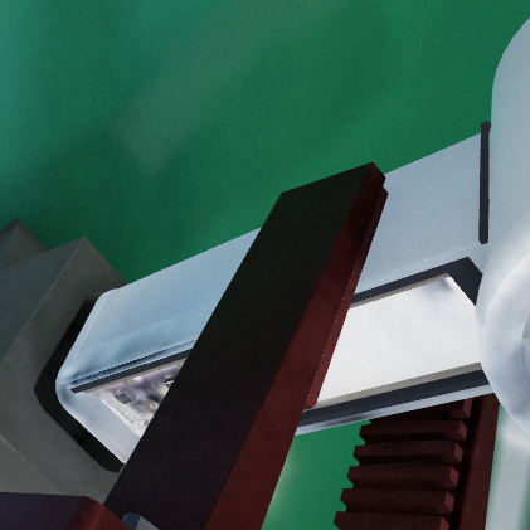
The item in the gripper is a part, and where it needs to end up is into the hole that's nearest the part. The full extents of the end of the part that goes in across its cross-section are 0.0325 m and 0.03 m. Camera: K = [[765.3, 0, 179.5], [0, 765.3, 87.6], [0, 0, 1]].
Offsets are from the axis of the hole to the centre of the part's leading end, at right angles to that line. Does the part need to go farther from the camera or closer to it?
Closer to the camera, by 1.0 mm.

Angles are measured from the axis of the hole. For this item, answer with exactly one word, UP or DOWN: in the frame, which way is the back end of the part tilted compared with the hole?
UP

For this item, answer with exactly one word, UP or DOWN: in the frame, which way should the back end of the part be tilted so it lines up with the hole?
DOWN

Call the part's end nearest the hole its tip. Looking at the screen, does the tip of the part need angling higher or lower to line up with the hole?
Higher
